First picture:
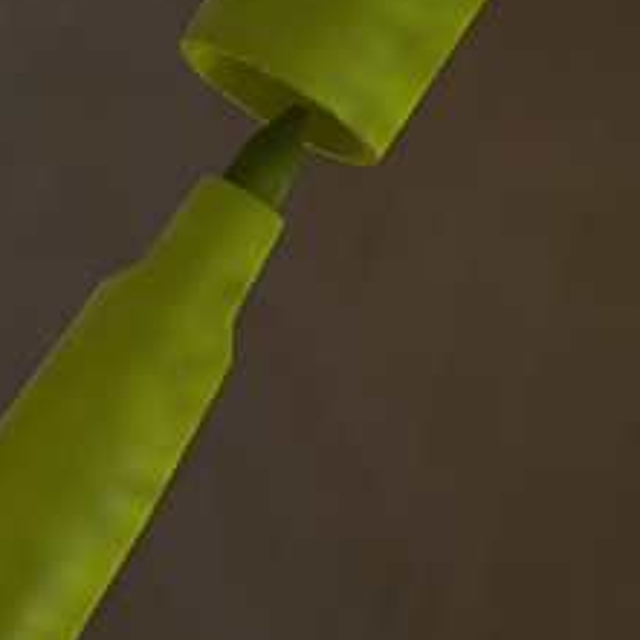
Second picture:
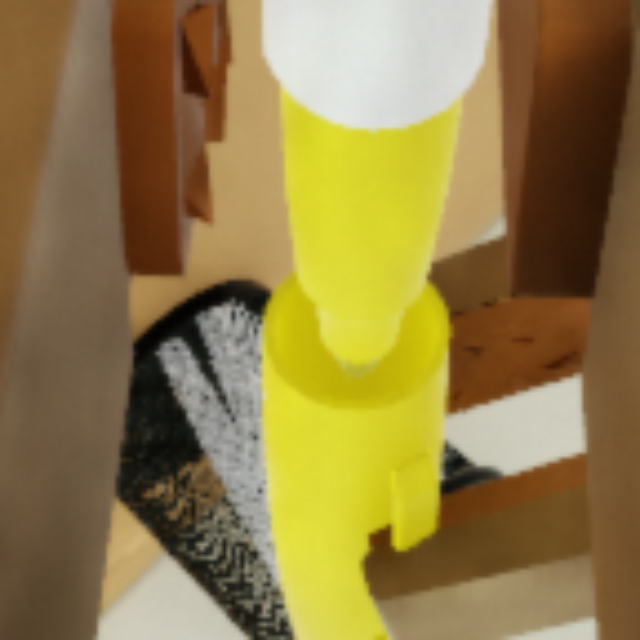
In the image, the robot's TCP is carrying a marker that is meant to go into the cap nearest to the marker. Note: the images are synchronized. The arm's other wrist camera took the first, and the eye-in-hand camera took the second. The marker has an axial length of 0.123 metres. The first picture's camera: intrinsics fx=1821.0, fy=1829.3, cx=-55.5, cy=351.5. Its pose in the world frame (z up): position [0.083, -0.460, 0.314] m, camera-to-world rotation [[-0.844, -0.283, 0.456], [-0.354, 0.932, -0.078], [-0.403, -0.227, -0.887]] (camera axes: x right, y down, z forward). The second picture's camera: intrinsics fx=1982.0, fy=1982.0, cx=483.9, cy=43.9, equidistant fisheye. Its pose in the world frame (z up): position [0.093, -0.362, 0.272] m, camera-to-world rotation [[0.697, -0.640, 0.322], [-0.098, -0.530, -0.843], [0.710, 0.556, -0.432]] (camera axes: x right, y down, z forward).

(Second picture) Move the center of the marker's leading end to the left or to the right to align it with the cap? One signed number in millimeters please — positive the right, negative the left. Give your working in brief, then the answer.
Leading end at (356, 373), cap at (356, 329)
Gap along the axis ≈ 0.2 mm
Pushed straight in, it lands at (356, 374)
Its miss has a component of 1.8 px to the right
Scale that way ≈ 14.35 px/mm
Offset = 1.8 / 14.35 = 0.1 mm
So: -0.1

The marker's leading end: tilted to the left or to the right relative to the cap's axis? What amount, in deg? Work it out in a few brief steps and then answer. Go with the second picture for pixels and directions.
Leading end at (356, 373)
30 mm back along its center line: (370, 113)
If it were straight, that would be at (364, 103)
The difference has a component of 6.6 px to the right
At about 17.61 px/mm, that's 6.6 / 17.61 = 0.4 mm
Its back end leans asin(0.4 / 30) = 1° that way, so its leading end points to the left
So: left, 1 deg

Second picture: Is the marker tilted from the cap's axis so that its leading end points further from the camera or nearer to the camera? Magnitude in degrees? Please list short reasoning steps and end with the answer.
If it were straight, the marker would be seen about 31° from end-on
It's seen about 29° from end-on
Its back end leans 31 - 29 = 2° nearer to the camera, so its leading end points further from the camera
So: further, 2 deg

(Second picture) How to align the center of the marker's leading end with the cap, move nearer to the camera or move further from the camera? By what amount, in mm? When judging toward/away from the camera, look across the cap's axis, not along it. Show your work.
The second picture: leading end at (356, 373), cap at (356, 329)
The first picture: leading end at (301, 108), cap at (277, 104)
Let g be the gap along the axis, d the offset away from the second picture's camera, and s the offset to the right in the second picture
s ≈ 0.1 mm
In the second picture it looks -3.0 mm out along the axis: 0.53 g + 0.85 d = -3.0
In the first picture it looks -0.5 mm out along the axis: 0.98 g + 0.18 d - 0.07 s = -0.5
Solving: g = 0.2 mm, d = -3.6 mm
So: further, 3.6 mm
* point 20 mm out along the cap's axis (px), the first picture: (91, 401)
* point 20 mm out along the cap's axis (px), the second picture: (360, 158)
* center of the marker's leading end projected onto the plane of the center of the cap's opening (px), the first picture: (303, 105)
